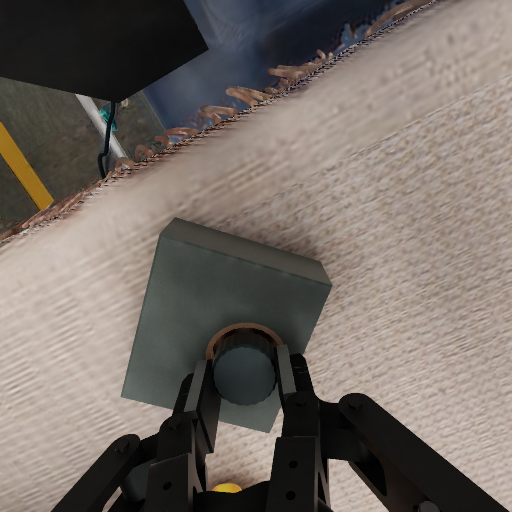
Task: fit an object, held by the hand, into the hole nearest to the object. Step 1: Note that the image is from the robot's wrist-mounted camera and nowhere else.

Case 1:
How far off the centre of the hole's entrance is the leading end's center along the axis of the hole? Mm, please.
3 mm

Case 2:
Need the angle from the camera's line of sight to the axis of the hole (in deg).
35°

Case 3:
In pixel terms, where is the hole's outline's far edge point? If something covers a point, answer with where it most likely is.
(245, 387)

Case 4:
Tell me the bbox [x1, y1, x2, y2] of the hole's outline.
[211, 327, 281, 387]

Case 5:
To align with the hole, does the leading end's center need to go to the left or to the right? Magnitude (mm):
0 mm

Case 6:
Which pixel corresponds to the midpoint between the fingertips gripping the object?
(246, 376)

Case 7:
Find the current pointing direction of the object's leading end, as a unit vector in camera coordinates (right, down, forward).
[0.02, -0.15, 0.99]

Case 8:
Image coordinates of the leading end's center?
(245, 361)

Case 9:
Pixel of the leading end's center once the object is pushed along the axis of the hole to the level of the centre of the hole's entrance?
(246, 357)

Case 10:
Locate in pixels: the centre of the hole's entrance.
(246, 358)

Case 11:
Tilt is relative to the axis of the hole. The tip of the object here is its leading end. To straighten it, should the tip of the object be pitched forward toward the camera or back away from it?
The tip should be pitched forward toward the camera.
